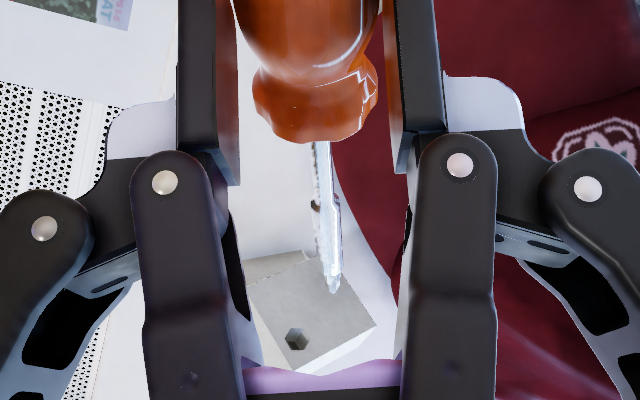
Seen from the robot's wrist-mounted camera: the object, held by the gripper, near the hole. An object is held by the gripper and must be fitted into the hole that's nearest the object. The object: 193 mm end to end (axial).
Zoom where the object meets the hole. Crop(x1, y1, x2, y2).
crop(260, 240, 400, 380)
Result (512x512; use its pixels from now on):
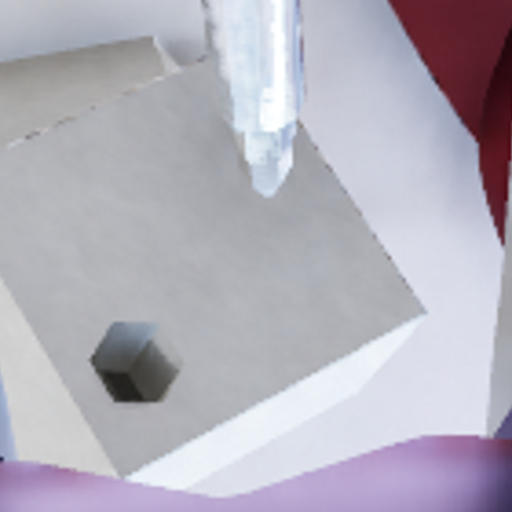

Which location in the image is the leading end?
[267, 190]

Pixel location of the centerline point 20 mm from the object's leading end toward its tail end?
[259, 100]

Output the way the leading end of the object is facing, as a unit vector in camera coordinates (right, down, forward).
[0.06, 0.55, 0.83]

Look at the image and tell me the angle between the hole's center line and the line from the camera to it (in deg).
27

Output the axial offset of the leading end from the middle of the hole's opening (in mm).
17

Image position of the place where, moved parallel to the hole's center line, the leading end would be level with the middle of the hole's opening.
[219, 258]

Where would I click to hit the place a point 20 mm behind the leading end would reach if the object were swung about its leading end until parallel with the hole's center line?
[331, 100]

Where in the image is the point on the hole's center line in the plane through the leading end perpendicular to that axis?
[183, 297]

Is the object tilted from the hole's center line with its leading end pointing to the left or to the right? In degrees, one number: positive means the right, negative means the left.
+20

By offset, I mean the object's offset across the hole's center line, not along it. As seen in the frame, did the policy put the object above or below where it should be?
Above

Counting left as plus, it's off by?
-9 mm

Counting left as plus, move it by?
9 mm
